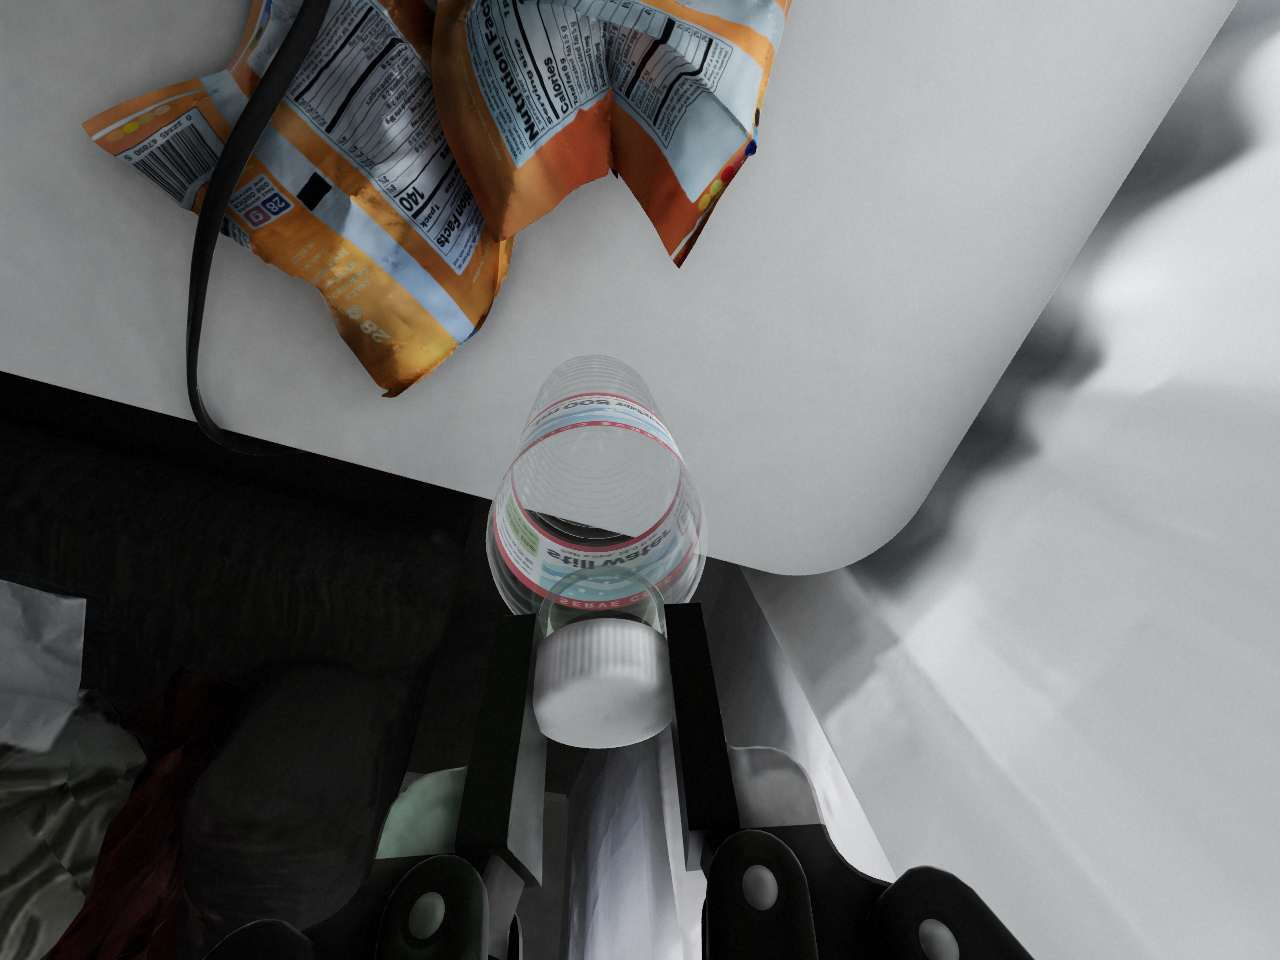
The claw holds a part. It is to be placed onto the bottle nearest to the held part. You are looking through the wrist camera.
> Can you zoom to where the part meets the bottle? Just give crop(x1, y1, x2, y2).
crop(430, 490, 700, 760)
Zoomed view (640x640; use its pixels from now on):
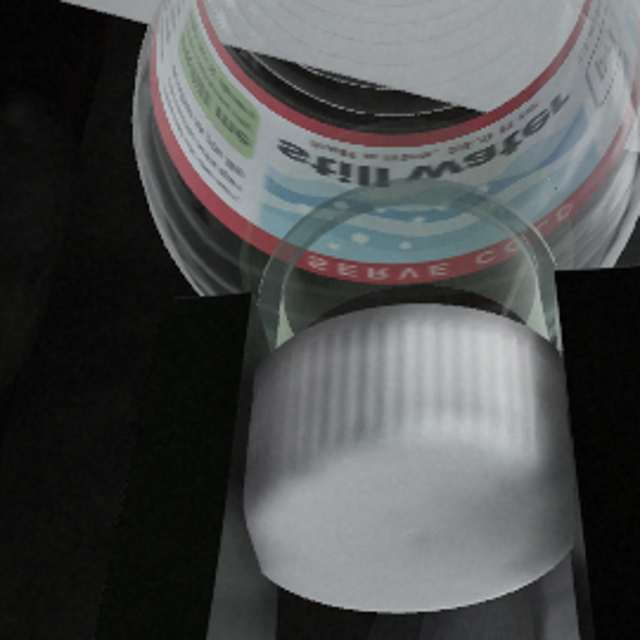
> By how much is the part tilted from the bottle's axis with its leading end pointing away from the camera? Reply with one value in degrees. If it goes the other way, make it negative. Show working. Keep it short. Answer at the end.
If it were straight, the part would be seen about 44° from end-on
It's seen about 58° from end-on
Its tail end leans 58 - 44 = 14° away from the camera, so its leading end points toward the camera
Final answer: -14
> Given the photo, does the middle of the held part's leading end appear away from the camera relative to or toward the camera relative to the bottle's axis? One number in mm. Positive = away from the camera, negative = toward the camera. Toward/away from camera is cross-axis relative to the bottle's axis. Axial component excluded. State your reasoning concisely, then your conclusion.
Leading end at (412, 404), bottle at (411, 315)
Gap along the axis ≈ 11.5 mm
Pushed straight on, it lands at (408, 313)
Its miss has a component of 1.8 px toward the camera
Scale that way ≈ 8.73 px/mm
Offset = 1.8 / 8.73 = 0.2 mm
Final answer: -0.2
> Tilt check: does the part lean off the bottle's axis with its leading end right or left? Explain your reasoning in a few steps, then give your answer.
Leading end at (412, 404)
10 mm back along its center line: (414, 523)
If it were straight, that would be at (417, 502)
The difference has a component of 3.7 px left
At about 13.28 px/mm, that's 3.7 / 13.28 = 0.3 mm
Its tail end leans asin(0.3 / 10) = 2° that way, so its leading end points right
Final answer: right
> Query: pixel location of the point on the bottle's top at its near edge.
(405, 185)
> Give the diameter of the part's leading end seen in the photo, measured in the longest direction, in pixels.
329 px
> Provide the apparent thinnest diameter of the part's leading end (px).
185 px
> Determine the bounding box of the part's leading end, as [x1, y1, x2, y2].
[246, 304, 575, 489]
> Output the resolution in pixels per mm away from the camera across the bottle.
8.7
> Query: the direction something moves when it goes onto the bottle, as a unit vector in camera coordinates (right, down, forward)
[-0.10, -0.40, 0.91]
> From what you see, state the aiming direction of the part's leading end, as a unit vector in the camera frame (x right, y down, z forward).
[-0.07, -0.62, 0.78]
